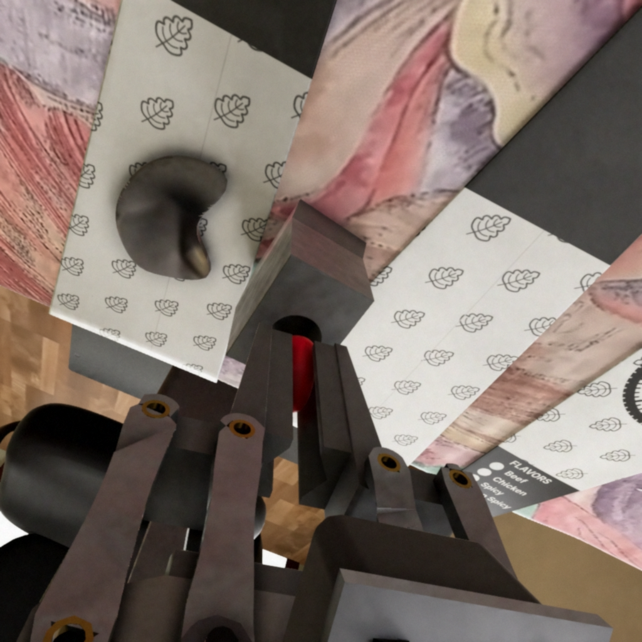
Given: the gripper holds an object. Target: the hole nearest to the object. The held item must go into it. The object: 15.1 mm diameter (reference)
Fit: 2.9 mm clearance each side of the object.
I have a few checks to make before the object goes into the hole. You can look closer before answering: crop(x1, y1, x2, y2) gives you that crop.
crop(220, 260, 400, 440)
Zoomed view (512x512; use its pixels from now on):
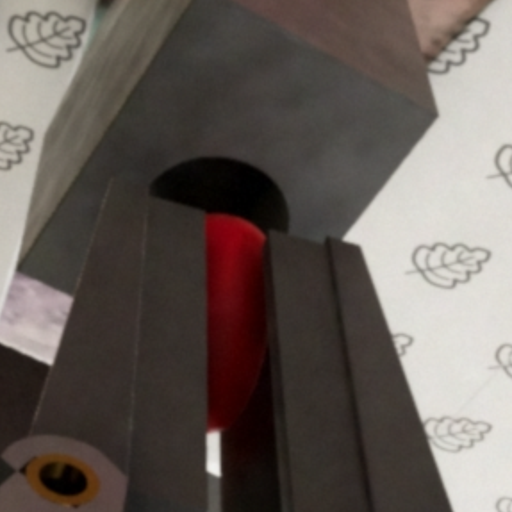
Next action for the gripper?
It's lined up and straight, so push it straight in.
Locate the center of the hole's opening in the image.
[213, 221]
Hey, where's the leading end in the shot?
[216, 260]
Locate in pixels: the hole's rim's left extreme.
[137, 221]
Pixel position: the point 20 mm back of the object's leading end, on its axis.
[212, 356]
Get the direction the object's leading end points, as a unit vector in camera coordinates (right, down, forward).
[-0.02, -0.52, 0.85]
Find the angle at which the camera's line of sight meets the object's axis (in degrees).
34.9
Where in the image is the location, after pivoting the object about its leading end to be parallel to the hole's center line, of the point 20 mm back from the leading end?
[215, 357]
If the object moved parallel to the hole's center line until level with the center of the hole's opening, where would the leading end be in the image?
[216, 218]
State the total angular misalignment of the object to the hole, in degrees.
1.1
